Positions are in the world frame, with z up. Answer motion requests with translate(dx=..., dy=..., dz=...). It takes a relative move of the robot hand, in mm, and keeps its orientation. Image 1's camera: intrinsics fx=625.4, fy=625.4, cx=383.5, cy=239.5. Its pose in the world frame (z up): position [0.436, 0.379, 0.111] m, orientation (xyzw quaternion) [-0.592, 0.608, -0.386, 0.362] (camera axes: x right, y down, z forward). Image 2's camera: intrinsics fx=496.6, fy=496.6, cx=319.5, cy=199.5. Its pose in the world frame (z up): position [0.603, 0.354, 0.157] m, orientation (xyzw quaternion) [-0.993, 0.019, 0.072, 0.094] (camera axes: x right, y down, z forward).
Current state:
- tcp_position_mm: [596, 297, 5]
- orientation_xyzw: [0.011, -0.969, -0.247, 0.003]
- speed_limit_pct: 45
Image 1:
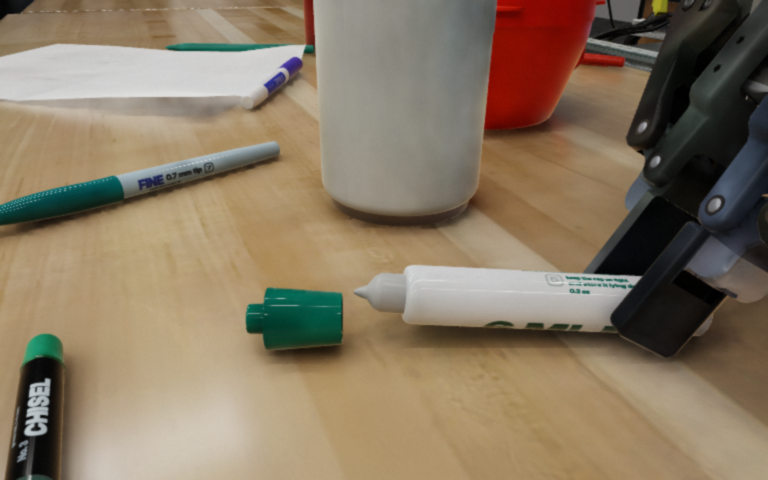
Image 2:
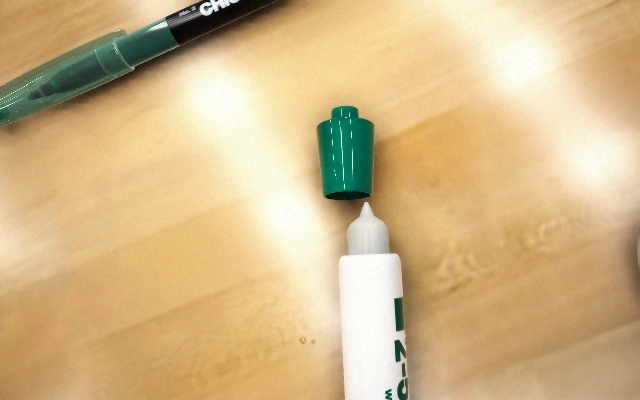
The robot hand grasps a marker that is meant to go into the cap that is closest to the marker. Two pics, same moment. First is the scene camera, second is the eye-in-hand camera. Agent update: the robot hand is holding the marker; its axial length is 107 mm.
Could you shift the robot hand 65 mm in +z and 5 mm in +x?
translate(dx=5, dy=0, dz=65)
